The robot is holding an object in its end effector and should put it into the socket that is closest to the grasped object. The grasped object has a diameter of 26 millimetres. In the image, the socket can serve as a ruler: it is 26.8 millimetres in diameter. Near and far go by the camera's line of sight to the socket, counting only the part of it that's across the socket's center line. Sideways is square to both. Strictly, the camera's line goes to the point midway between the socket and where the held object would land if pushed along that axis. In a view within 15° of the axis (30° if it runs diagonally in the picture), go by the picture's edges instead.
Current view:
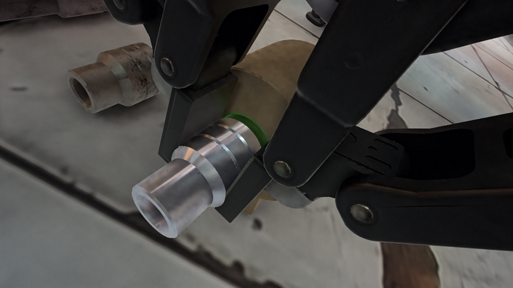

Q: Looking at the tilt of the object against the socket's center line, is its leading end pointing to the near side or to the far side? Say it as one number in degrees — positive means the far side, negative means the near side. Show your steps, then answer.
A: Leading end at [237, 145]
30 mm back along its center line: [182, 189]
If it were straight, that would be at [183, 190]
The difference has a component of 0.2 px to the far side
At about 1.26 px/mm, that's 0.2 / 1.26 = 0.2 mm
Its tail end leans asin(0.2 / 30) = 0° that way
=> 0

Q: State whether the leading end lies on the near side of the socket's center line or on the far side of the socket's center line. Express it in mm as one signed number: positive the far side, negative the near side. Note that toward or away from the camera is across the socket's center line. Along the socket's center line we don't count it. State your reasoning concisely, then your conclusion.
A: Leading end at [237, 145], socket at [243, 142]
Gap along the axis ≈ 5.8 mm
Pushed straight in, it lands at [245, 138]
Its miss has a component of 4.2 px to the near side
Scale that way ≈ 1.5 px/mm
Offset = 4.2 / 1.5 = 2.8 mm
=> -2.8

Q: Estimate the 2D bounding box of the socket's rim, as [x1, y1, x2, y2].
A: [219, 114, 269, 167]

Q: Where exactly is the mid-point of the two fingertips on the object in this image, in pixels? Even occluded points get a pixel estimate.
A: [210, 173]

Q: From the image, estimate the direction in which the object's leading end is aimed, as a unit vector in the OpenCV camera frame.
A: [0.56, -0.49, 0.67]

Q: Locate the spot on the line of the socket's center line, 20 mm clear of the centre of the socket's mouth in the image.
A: [212, 167]
